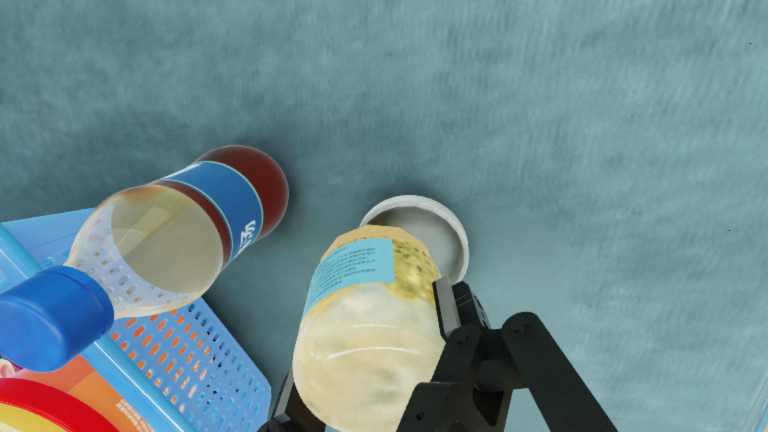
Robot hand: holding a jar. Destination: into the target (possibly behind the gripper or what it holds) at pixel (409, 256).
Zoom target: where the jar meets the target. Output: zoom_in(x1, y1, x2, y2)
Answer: zoom_in(220, 92, 560, 432)
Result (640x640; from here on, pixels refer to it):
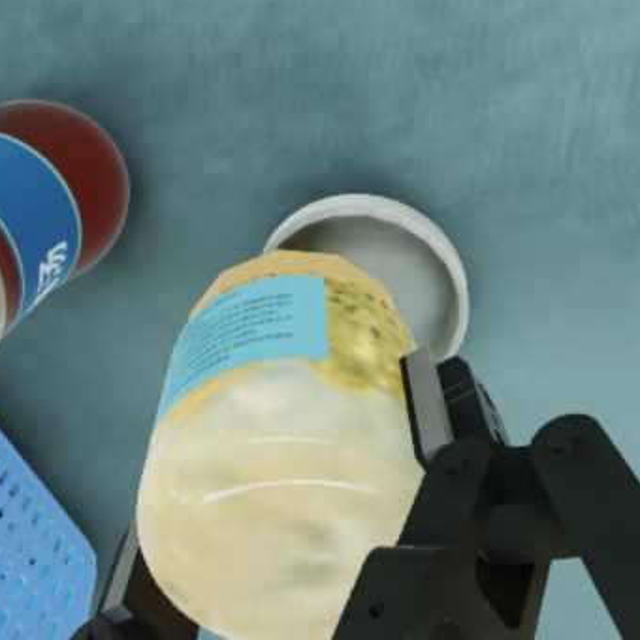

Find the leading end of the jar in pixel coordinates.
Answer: (296, 346)

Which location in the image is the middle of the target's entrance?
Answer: (355, 309)

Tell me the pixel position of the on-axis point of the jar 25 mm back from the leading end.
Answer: (296, 401)

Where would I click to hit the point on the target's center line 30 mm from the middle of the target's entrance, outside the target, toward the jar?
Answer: (345, 359)

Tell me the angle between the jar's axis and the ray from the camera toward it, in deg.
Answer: 34

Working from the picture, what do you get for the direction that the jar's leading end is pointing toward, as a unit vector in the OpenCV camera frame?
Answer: [-0.02, -0.44, 0.90]

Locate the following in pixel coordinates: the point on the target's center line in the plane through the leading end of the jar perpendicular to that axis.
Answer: (346, 353)

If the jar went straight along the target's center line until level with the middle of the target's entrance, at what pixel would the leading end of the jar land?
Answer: (310, 303)

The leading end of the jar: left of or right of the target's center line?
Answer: Left

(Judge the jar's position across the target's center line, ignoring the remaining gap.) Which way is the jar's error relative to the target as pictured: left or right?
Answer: Left

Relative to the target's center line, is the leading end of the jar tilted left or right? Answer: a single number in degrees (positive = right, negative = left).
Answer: -10

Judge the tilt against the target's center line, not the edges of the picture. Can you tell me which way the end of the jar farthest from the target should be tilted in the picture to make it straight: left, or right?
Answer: Left
